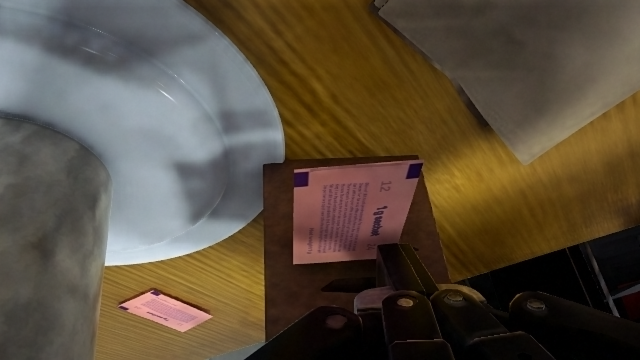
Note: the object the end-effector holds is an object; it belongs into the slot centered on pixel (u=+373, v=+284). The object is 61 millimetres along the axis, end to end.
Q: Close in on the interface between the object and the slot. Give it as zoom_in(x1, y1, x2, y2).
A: zoom_in(180, 100, 430, 350)
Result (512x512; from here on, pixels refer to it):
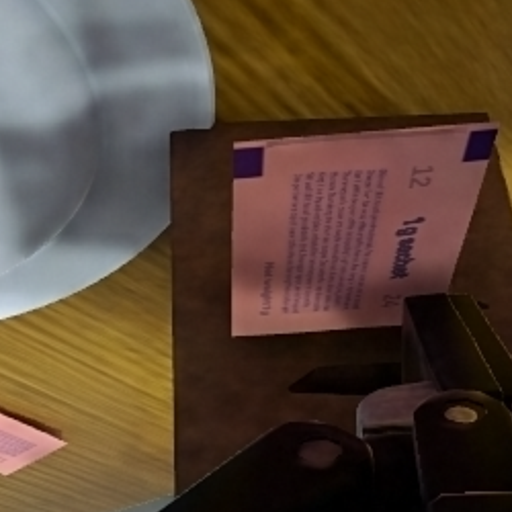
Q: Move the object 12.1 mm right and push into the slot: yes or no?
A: No. Tilt the object's rear end 5 degrees to the far side, pivoting on its leading end. Then make that move, and slide it straight in.
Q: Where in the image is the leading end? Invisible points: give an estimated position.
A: [335, 329]
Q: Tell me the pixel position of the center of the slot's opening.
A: [396, 378]
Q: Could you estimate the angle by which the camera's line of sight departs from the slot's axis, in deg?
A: 26
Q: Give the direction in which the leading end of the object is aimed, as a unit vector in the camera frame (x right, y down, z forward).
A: [-0.03, 0.53, 0.85]
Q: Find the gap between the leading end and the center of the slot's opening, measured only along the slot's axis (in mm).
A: 10.2
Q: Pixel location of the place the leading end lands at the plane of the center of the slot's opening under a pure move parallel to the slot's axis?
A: [331, 356]
